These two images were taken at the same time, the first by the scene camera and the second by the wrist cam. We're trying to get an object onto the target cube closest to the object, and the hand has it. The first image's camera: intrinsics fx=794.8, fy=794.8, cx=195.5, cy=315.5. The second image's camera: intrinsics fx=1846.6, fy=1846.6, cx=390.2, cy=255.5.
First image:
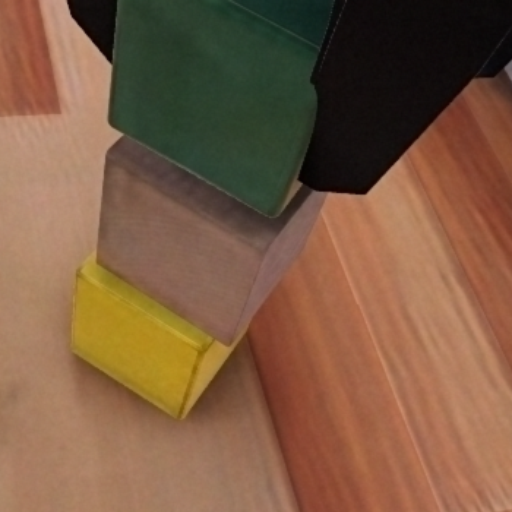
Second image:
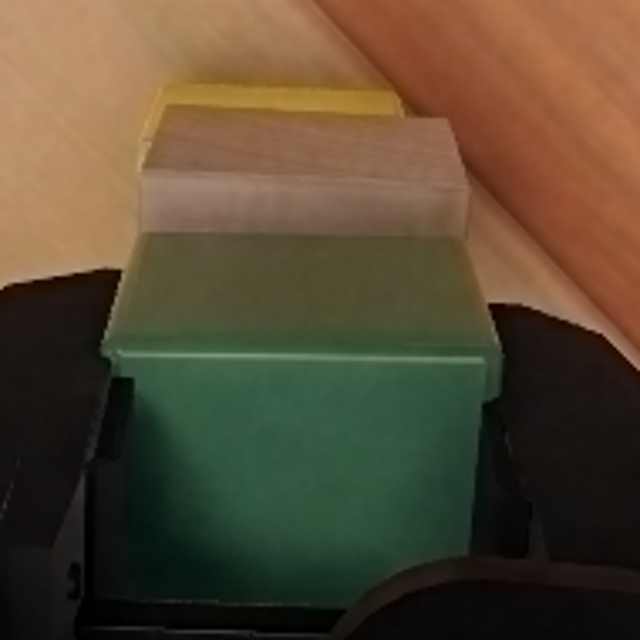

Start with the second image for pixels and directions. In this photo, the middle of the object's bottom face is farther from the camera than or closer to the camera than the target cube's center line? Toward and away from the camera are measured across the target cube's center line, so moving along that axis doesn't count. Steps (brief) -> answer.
The second image: leading end at (299, 389), target cube at (297, 331)
The first image: leading end at (236, 117), target cube at (232, 146)
Let g be the gap along the axis, d the offset away from the second image's camera, and s the offset to the right in the second image
s ≈ 0.2 mm
In the second image it looks 5.0 mm out along the axis: 0.33 g + 0.95 d = 5.0
In the first image it looks 4.2 mm out along the axis: 0.72 g - 0.66 d - 0.23 s = 4.2
Solving: g = 8.1 mm, d = 2.4 mm
So: farther
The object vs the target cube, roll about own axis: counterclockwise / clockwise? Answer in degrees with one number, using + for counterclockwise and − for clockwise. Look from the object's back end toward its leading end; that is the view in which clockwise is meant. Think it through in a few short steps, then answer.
Across its leading end, its midline runs from (133, 387) to (463, 391)
Matched to the target cube, that would run from (133, 381) to (462, 396)
So it's rolled about 2° counterclockwise
So: 2
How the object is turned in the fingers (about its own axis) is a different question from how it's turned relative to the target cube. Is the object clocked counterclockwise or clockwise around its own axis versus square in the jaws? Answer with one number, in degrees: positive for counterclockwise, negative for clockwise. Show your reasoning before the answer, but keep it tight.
Across its leading end, its midline runs from (133, 387) to (463, 391)
Square in the fingers, that would run from (133, 381) to (462, 396)
So it's rolled about 2° counterclockwise
So: 2
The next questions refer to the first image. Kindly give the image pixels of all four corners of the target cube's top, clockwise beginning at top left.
(103, 150), (203, 58), (352, 142), (266, 249)
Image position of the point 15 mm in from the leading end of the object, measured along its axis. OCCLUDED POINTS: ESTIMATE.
(259, 36)
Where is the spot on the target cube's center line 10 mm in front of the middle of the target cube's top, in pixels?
(245, 99)
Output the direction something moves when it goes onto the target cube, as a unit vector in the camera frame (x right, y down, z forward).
[-0.15, 0.53, 0.83]
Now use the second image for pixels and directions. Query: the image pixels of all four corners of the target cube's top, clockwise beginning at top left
(137, 168), (473, 186), (449, 485), (129, 471)
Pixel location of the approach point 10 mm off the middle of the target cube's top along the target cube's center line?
(296, 369)
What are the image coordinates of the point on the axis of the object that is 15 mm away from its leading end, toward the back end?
(299, 457)
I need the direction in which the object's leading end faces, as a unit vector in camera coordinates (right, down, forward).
[-0.05, -0.30, 0.95]
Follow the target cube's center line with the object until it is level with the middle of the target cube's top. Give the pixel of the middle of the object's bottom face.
(299, 357)
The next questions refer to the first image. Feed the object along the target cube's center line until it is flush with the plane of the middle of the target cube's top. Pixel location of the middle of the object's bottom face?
(226, 155)
